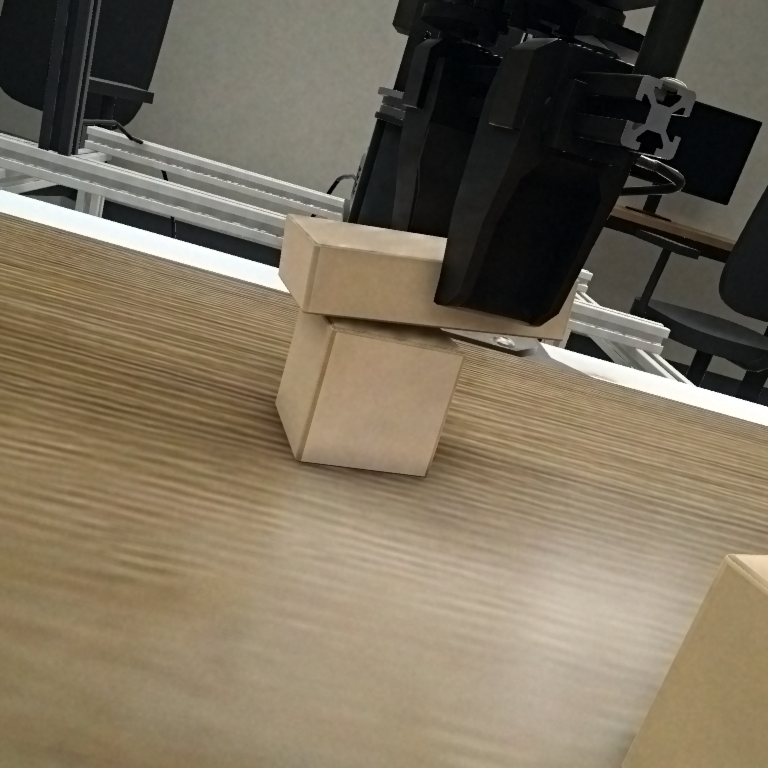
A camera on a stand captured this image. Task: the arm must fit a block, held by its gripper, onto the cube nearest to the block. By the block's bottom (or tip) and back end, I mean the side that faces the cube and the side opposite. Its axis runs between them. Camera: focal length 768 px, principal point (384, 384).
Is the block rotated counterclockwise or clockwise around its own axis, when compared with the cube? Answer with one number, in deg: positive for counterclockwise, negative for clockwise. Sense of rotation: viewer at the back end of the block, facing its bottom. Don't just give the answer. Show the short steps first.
Across its bottom, its midline runs from (289, 293) to (537, 321)
Matched to the cube, that would run from (288, 292) to (538, 322)
So it's rolled about 1° counterclockwise
Answer: 1
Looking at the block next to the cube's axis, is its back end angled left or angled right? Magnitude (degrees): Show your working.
Bottom at (420, 308)
10 mm back along its center line: (430, 265)
If it were straight, that would be at (433, 265)
The difference has a component of 3.6 px left
At about 4.54 px/mm, that's 3.6 / 4.54 = 0.8 mm
Its back end leans asin(0.8 / 10) = 5° that way, so its bottom points right
Answer: 5° left
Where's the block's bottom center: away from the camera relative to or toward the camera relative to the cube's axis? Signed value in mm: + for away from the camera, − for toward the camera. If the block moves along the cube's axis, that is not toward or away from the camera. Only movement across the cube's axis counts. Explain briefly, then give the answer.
Bottom at (420, 308), cube at (383, 318)
Gap along the axis ≈ 3.2 mm
Pushed straight on, it lands at (416, 321)
Its miss has a component of 6.7 px away from the camera
Scale that way ≈ 1.05 px/mm
Offset = 6.7 / 1.05 = 6.4 mm
Answer: 6.4
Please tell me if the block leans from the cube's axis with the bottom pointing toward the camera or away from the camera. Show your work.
If it were straight, the block would be seen about 78° from end-on
It's seen about 76° from end-on
Its back end leans 78 - 76 = 2° toward the camera, so its bottom points away from the camera
Answer: away
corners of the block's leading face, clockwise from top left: (277, 275), (510, 304), (567, 342), (302, 314)
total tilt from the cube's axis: 5°
